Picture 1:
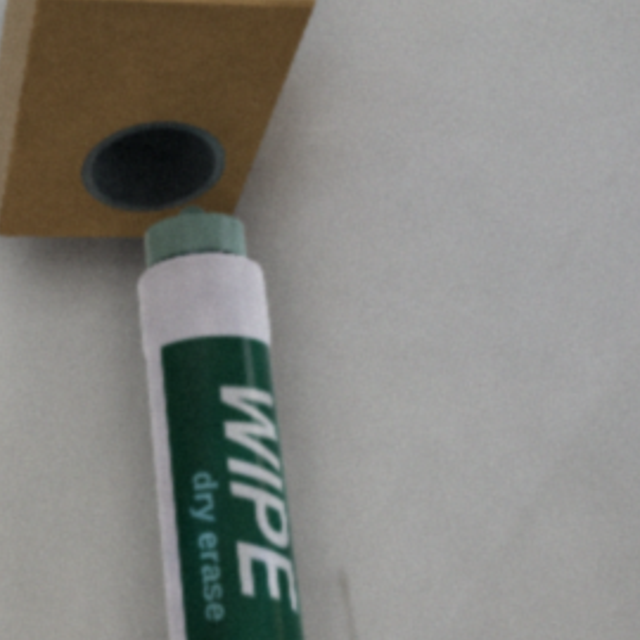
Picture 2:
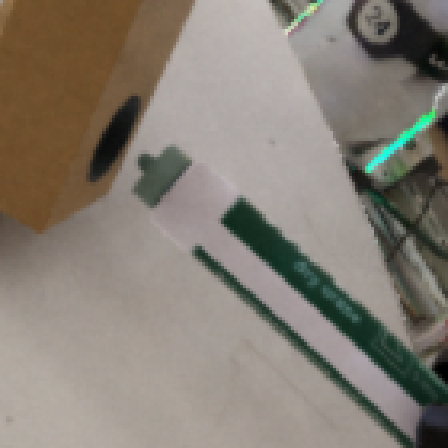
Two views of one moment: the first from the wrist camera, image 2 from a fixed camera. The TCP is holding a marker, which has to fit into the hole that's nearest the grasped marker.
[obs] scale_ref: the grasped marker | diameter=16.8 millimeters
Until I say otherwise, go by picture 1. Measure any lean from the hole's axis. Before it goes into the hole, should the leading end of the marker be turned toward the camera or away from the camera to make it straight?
away

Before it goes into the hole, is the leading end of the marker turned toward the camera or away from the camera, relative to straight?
toward

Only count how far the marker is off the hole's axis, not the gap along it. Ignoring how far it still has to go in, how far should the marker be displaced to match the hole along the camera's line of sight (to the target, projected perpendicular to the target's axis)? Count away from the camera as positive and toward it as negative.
-3.7 mm

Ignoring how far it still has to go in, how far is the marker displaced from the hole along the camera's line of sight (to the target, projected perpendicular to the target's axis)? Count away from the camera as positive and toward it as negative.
+3.7 mm

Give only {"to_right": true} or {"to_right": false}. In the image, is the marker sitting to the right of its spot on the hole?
{"to_right": true}

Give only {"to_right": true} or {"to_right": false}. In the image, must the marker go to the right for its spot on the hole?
{"to_right": false}

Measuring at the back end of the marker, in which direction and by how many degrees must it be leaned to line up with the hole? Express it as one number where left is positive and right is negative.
-4°

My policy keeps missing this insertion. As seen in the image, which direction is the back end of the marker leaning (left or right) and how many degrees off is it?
Left, 4 degrees
